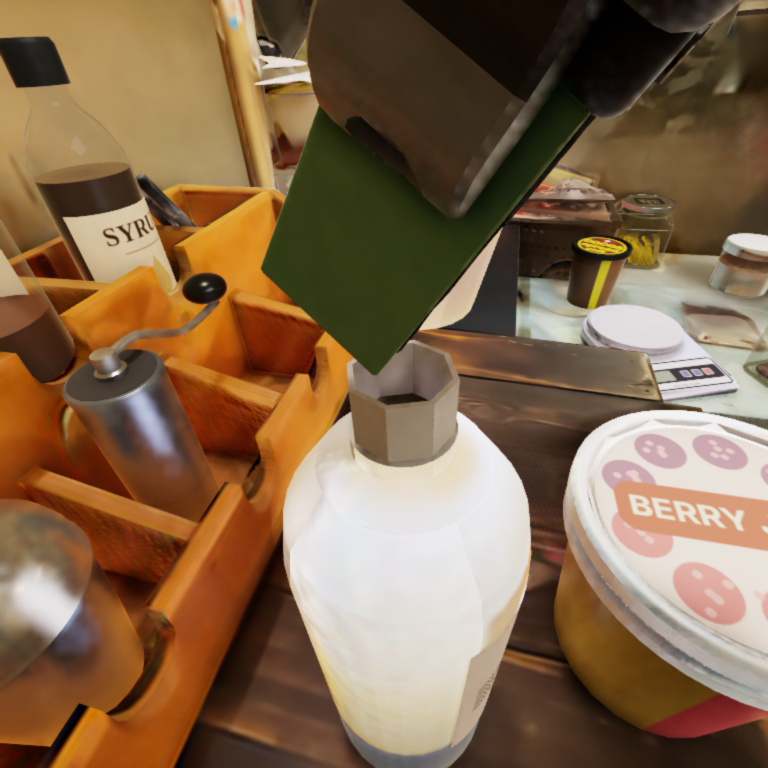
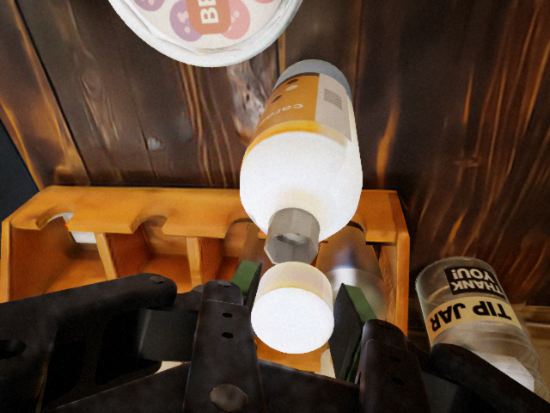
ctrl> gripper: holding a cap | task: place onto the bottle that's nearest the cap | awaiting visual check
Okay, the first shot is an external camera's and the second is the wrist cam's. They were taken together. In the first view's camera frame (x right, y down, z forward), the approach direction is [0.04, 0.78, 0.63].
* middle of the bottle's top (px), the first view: (401, 371)
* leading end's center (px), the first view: (390, 277)
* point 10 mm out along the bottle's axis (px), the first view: (400, 335)
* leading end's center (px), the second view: (294, 293)
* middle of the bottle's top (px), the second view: (290, 251)
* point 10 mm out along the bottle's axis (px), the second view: (288, 265)
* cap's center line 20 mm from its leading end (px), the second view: (291, 325)
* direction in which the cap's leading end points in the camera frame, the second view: [0.12, -0.39, 0.91]
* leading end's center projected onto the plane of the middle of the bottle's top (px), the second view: (299, 252)
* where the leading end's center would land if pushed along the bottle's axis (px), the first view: (394, 382)
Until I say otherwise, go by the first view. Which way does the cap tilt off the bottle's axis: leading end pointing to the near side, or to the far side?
far side
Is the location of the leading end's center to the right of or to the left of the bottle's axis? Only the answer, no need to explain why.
left
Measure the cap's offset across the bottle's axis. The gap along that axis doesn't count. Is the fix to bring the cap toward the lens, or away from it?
Away from the lens, 4.1 mm.
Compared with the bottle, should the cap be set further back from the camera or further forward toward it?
Further back
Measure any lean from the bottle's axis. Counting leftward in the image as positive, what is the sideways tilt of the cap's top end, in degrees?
-13°
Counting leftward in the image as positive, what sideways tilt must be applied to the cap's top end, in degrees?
13°
